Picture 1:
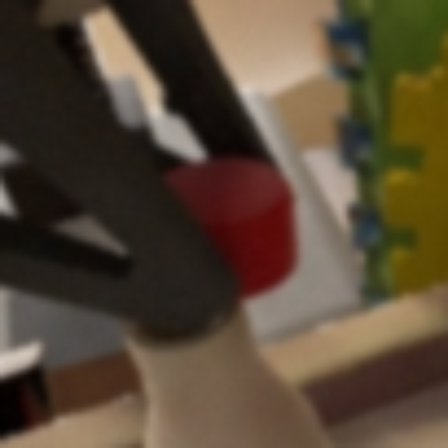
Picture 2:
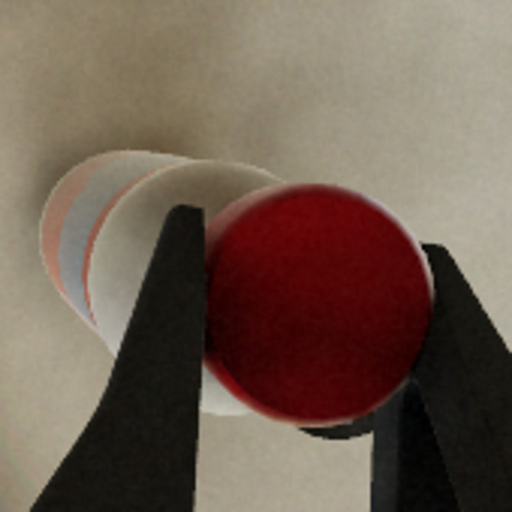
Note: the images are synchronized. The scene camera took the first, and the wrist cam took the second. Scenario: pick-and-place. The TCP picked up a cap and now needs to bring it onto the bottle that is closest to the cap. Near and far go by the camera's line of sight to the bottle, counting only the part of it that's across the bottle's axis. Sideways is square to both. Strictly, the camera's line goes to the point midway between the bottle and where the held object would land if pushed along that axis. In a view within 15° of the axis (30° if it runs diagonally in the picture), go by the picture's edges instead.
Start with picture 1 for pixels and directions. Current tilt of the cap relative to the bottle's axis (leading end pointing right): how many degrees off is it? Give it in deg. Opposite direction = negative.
-8
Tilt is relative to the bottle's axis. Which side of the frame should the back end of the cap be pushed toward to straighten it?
Left
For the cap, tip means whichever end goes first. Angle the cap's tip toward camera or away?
away
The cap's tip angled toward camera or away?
toward
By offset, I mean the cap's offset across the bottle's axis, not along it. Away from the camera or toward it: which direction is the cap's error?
Away from the camera.
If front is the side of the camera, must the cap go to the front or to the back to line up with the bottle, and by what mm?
To the front, 3.8 mm.
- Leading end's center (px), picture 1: (227, 259)
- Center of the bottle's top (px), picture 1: (180, 303)
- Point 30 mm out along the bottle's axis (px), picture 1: (129, 165)
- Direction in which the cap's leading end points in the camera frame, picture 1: [-0.01, 0.82, 0.57]
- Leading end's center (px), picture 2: (294, 296)
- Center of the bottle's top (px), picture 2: (346, 352)
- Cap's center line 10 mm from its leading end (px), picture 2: (312, 304)
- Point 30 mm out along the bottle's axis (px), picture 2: (468, 414)
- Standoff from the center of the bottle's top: 3.2 mm
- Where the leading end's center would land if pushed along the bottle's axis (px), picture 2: (285, 292)
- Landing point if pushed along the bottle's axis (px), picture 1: (231, 272)
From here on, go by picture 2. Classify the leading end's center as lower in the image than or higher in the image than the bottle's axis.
Higher
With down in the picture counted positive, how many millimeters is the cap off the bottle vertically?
-3.1 mm
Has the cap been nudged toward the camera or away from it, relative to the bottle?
Toward it
